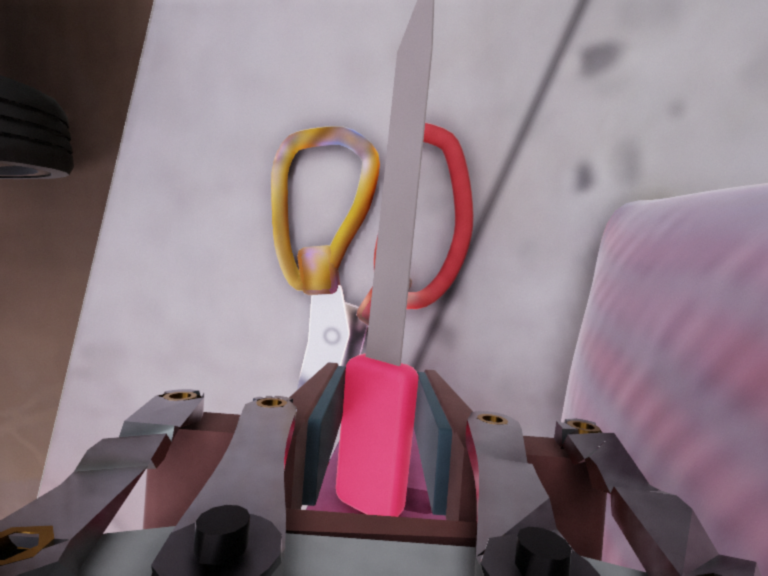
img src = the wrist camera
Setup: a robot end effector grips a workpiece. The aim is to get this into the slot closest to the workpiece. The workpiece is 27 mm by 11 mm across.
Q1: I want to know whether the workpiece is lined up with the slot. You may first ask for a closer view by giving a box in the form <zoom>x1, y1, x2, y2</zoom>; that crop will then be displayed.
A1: <zoom>150, 186, 540, 576</zoom>
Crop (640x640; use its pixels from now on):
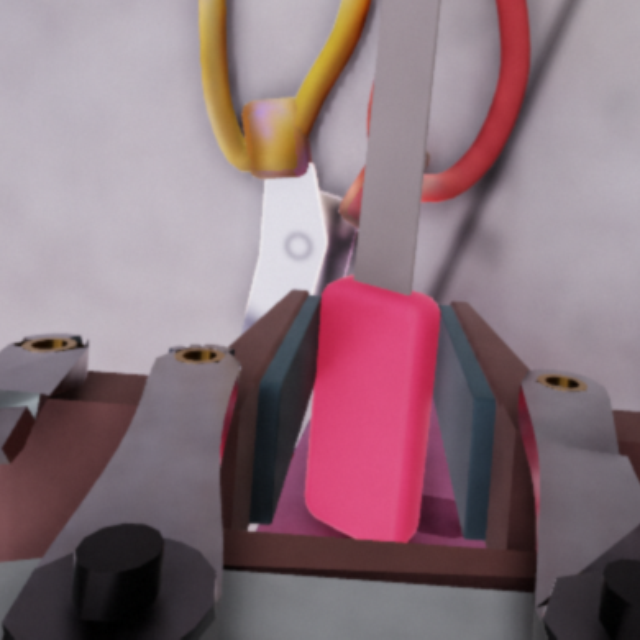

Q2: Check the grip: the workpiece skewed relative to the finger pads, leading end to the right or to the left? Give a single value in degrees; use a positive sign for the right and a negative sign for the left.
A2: -1

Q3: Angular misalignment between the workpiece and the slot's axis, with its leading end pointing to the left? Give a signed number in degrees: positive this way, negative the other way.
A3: 1

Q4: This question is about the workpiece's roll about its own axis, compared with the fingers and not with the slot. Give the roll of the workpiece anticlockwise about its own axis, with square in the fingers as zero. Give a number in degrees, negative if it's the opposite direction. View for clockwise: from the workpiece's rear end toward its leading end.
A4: -30

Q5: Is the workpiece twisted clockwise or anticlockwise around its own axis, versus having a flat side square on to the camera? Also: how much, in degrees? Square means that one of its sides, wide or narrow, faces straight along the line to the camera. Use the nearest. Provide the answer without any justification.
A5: Clockwise, 29°

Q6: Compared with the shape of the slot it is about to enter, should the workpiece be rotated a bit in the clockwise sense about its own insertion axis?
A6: No

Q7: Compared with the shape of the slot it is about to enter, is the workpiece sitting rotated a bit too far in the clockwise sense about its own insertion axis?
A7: Yes

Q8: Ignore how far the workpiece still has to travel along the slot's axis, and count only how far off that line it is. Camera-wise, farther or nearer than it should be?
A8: Nearer

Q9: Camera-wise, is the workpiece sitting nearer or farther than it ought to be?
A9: nearer

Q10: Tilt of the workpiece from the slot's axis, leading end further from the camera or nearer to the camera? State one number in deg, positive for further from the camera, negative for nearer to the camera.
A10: -2

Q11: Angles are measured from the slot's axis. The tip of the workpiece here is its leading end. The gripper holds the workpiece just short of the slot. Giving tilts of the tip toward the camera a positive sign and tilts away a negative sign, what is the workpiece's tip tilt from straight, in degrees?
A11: +2°

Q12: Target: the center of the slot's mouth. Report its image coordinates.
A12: (405, 510)

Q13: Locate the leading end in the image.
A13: (359, 526)

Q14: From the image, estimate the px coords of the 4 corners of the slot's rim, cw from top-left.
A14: (352, 482), (466, 502), (464, 540), (341, 518)

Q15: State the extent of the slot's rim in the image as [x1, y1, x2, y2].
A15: [341, 482, 466, 540]

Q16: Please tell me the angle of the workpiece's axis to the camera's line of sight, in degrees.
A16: 53°

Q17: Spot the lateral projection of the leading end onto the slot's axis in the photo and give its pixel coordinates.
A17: (406, 506)

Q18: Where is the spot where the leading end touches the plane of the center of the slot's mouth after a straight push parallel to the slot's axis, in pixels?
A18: (358, 530)

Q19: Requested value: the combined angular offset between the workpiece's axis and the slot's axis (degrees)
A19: 3°
